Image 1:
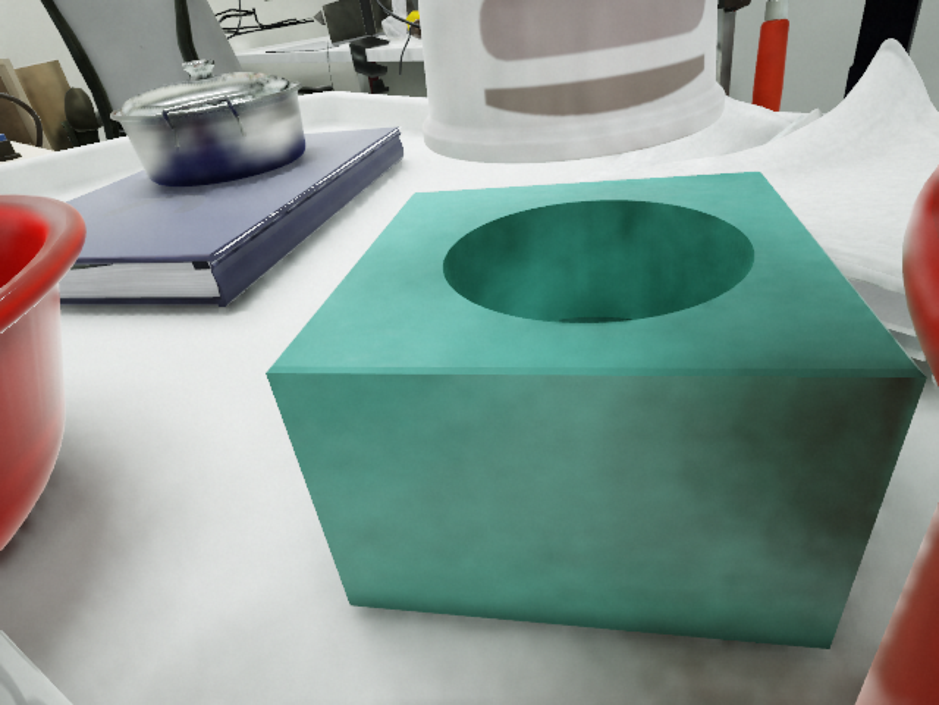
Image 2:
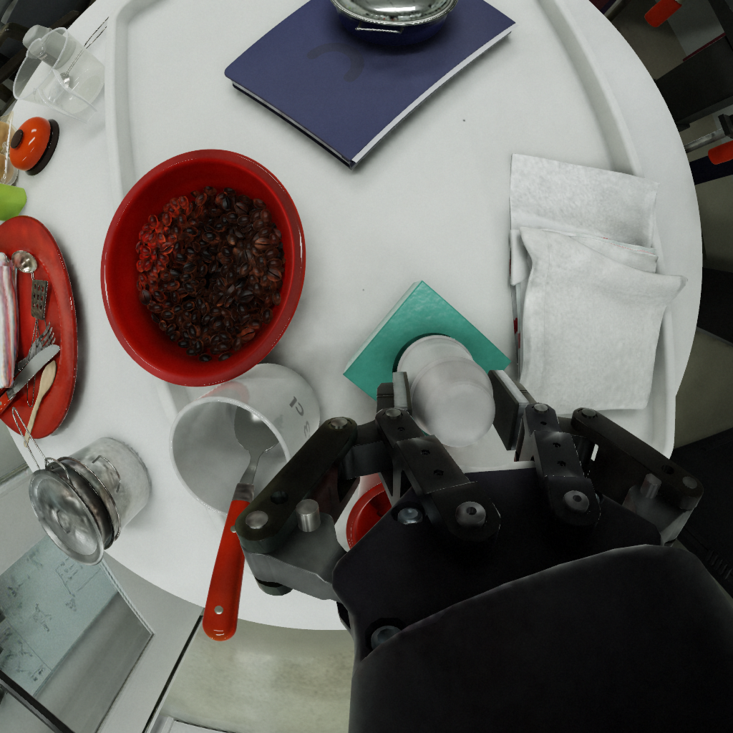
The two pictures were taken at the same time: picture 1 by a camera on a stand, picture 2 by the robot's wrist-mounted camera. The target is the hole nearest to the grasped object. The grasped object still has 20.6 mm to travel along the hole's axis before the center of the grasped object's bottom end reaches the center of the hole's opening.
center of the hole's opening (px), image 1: (590, 249)
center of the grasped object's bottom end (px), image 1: (567, 122)
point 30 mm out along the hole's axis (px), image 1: (588, 55)
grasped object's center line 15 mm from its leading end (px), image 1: (562, 13)
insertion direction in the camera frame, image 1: [0.12, 0.84, 0.53]
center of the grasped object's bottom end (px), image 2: (436, 374)
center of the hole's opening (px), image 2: (432, 373)
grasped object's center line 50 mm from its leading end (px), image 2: (452, 400)
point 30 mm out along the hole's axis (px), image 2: (440, 385)
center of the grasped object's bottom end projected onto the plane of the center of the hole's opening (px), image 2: (431, 367)
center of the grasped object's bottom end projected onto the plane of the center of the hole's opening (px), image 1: (570, 244)

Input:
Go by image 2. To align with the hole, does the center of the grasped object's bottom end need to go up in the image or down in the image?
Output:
down

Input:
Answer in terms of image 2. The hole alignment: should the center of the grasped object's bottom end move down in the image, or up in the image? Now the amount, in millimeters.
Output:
down, 3.9 mm

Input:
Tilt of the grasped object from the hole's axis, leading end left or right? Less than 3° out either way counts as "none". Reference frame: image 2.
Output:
none

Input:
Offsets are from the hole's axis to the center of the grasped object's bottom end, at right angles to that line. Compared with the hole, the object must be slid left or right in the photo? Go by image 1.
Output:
Right

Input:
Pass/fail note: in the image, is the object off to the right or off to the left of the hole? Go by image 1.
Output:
Off to the left
